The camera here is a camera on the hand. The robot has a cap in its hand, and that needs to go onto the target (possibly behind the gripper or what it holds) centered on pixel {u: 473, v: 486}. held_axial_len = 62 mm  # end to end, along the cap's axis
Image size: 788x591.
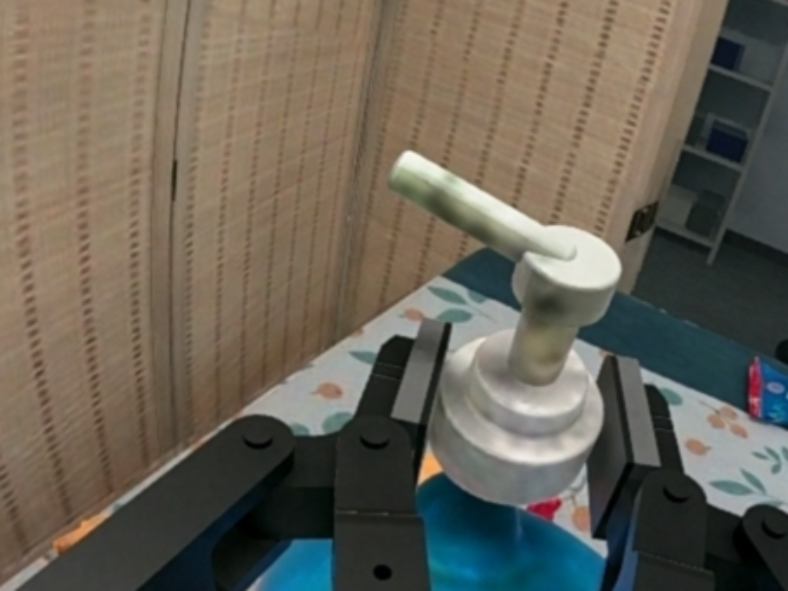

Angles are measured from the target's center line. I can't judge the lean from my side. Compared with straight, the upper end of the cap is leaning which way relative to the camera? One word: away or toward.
toward

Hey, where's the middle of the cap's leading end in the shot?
(506, 439)

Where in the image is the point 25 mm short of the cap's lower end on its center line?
(534, 364)

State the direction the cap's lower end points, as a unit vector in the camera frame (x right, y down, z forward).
[-0.20, 0.77, 0.61]

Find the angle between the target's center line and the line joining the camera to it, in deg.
46

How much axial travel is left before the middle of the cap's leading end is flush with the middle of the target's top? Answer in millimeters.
17.0 mm

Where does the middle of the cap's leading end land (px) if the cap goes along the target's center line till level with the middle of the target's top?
(488, 490)
